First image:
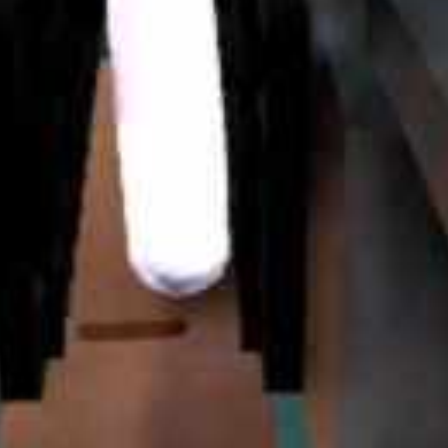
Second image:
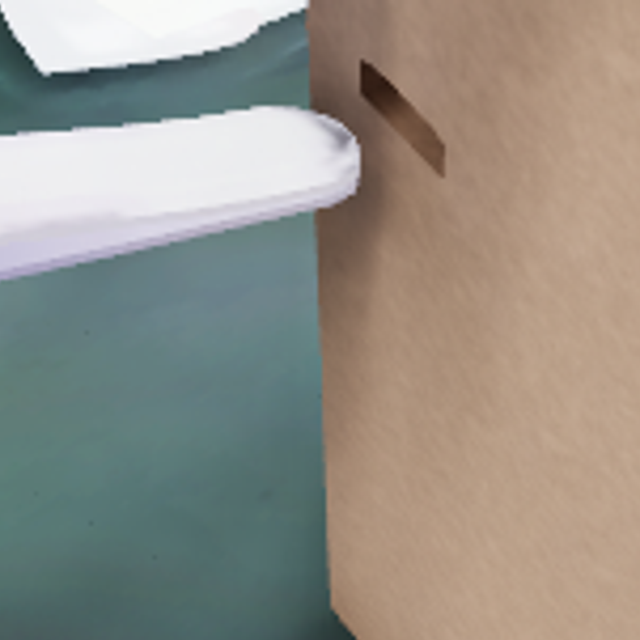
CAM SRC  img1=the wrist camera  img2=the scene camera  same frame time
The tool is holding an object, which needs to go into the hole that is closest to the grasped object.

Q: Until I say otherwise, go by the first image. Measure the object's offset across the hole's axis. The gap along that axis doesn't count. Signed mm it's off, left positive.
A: -5 mm

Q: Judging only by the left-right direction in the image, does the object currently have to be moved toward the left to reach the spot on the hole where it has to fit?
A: Yes

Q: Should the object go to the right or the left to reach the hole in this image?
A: The left

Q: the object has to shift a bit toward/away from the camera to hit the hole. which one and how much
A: toward, 6 mm

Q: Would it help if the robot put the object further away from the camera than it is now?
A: No

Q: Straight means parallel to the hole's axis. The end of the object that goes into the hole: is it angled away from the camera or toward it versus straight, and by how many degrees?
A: Away from the camera, 11°

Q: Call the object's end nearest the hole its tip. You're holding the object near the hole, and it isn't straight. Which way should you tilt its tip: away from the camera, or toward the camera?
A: toward

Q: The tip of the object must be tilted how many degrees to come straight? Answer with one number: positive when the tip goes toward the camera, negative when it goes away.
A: +11°
